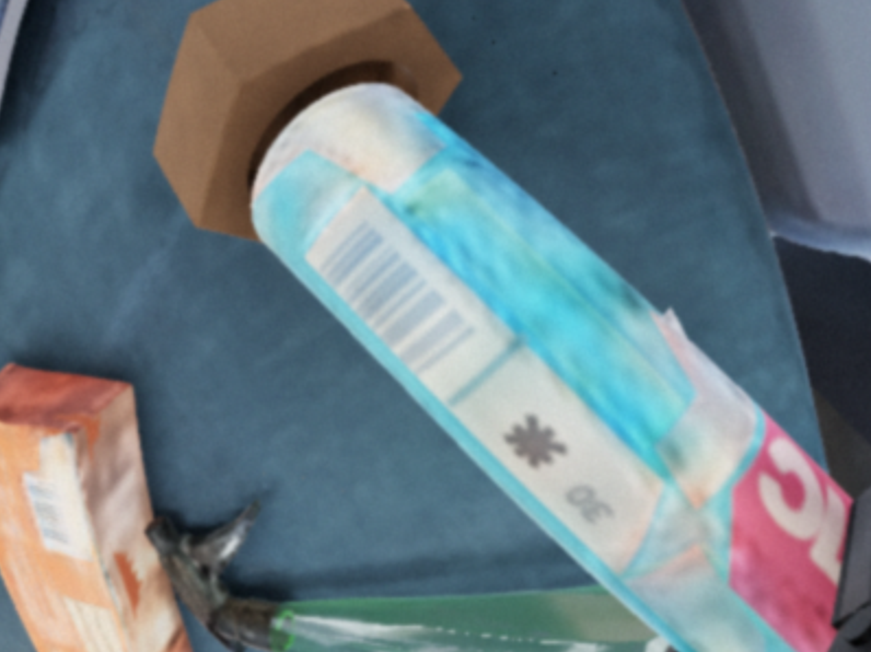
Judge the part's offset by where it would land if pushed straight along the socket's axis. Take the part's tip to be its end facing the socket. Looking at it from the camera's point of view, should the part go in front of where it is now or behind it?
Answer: behind
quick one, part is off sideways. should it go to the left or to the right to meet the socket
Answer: to the right
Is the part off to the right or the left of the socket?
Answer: It's off to the left.
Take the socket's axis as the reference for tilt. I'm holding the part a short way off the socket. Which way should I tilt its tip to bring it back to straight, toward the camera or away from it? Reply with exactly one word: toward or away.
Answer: toward
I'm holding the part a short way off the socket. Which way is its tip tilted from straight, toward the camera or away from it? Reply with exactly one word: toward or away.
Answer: away
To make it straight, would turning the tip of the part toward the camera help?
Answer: Yes
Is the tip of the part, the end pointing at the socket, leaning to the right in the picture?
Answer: No
